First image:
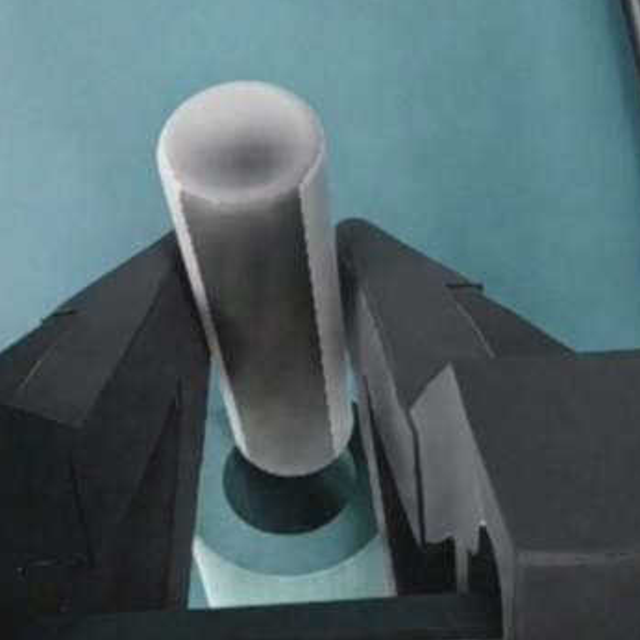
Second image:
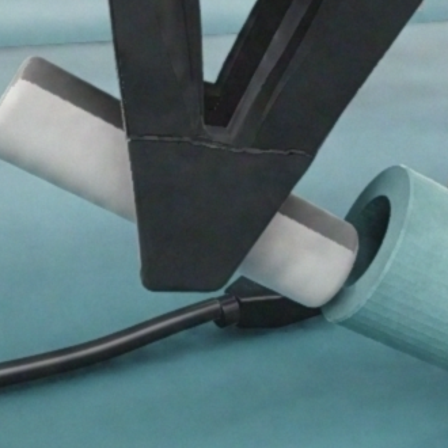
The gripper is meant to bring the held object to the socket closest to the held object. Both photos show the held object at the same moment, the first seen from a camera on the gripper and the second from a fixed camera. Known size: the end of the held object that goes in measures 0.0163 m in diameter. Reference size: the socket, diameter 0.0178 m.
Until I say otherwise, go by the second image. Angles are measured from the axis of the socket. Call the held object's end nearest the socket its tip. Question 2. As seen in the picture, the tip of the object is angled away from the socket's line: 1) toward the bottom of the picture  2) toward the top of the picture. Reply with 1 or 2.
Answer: 1
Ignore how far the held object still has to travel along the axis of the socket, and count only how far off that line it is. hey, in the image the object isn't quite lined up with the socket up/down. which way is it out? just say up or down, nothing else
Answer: down
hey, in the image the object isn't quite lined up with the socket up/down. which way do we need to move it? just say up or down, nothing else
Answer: up
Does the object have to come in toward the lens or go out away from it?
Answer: in
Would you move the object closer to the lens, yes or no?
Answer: Yes
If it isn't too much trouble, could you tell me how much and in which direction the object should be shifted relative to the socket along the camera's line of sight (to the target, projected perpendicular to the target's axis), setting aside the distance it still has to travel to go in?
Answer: 2.6 mm toward the camera
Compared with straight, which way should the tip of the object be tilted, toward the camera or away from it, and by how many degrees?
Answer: Toward the camera, 2°
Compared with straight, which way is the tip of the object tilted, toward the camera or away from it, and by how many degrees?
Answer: Away from the camera, 2°
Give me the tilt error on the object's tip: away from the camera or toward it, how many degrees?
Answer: Away from the camera, 2°
